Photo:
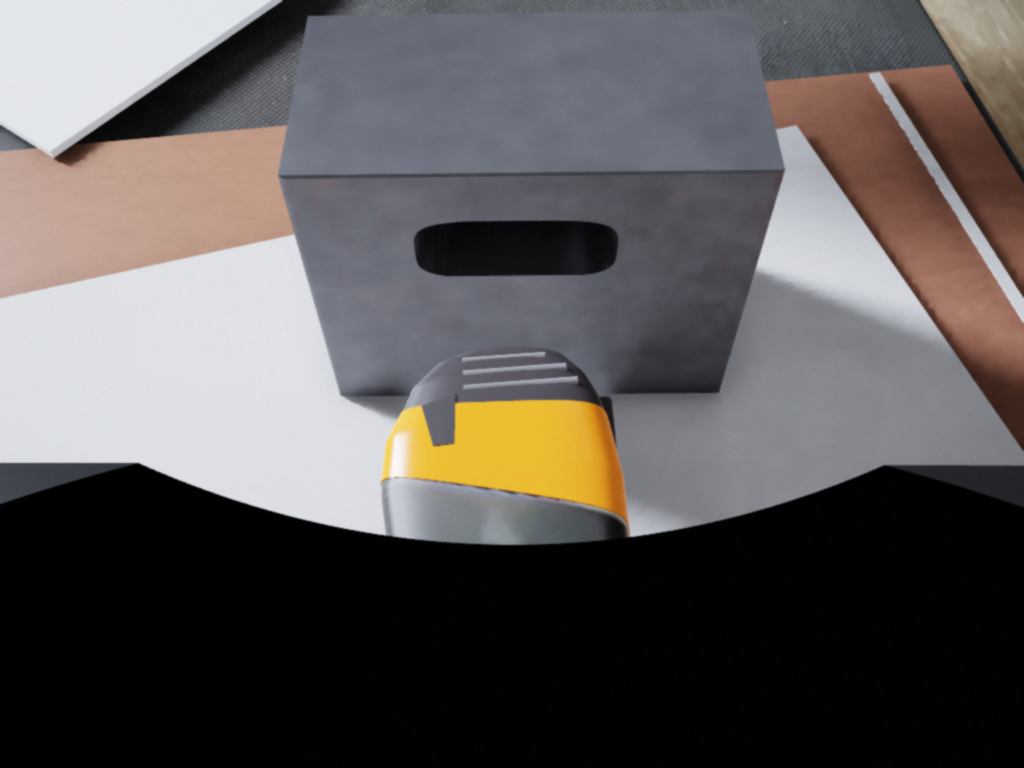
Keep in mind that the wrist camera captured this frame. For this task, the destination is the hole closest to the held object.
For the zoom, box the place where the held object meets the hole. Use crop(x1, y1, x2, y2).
crop(220, 100, 700, 580)
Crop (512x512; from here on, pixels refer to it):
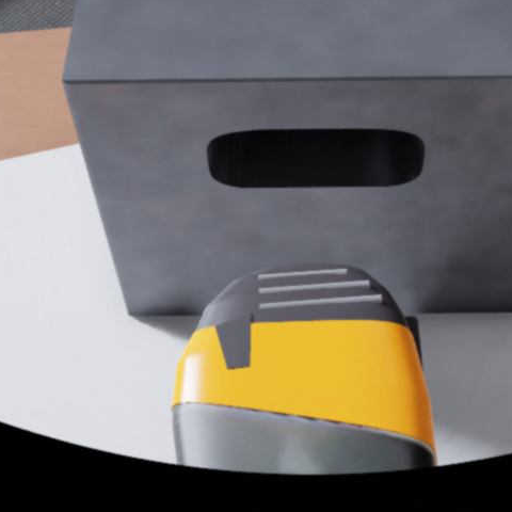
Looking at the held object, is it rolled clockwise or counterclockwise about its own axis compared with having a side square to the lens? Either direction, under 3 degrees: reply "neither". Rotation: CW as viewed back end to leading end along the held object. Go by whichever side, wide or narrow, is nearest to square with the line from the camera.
counterclockwise
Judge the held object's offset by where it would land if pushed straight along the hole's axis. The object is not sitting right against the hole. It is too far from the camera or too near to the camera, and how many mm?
Too near to the camera, by 3.9 mm.
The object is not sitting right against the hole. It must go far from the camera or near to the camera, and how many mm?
Far from the camera, by 3.9 mm.
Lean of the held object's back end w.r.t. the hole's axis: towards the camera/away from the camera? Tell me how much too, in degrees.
towards, 1 degree
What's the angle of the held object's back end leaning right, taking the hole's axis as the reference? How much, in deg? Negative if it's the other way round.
1
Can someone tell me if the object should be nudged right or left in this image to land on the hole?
It should be nudged right.
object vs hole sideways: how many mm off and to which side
3.1 mm, left
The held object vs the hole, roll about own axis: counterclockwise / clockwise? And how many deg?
counterclockwise, 8 degrees
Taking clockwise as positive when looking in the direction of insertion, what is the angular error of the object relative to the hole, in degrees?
-8°
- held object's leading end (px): (301, 282)
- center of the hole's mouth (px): (315, 159)
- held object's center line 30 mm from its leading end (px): (302, 419)
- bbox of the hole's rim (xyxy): [206, 128, 424, 187]
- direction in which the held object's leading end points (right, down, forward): [-0.02, -0.81, 0.58]
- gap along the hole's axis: 35.1 mm
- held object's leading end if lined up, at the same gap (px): (316, 293)
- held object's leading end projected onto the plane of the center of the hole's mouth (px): (301, 146)
